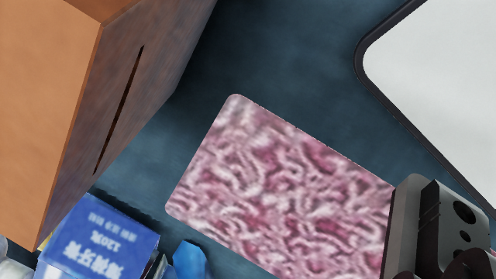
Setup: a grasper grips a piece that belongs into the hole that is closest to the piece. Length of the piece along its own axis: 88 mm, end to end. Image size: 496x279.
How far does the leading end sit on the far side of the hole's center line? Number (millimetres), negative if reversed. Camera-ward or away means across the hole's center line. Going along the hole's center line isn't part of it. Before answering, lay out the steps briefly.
Leading end at (193, 156), hole at (117, 116)
Gap along the axis ≈ 27.7 mm
Pushed straight in, it lands at (113, 107)
Its miss has a component of 8.4 px to the near side
Scale that way ≈ 0.7 px/mm
Offset = 8.4 / 0.7 = 12.0 mm
So: -12.0

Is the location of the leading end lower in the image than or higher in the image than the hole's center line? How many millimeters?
1.7 mm higher

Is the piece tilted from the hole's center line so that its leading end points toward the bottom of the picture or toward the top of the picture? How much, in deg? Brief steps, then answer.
Leading end at (193, 156)
50 mm back along its center line: (335, 243)
If it were straight, that would be at (335, 244)
The difference has a component of 0.9 px toward the top of the picture
At about 3.34 px/mm, that's 0.9 / 3.34 = 0.3 mm
Its back end leans asin(0.3 / 50) = 0° that way
So: 0°

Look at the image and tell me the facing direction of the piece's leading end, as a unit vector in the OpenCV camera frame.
[-0.85, -0.52, -0.05]

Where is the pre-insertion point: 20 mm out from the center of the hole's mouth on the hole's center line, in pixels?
(171, 149)

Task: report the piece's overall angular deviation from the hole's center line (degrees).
1
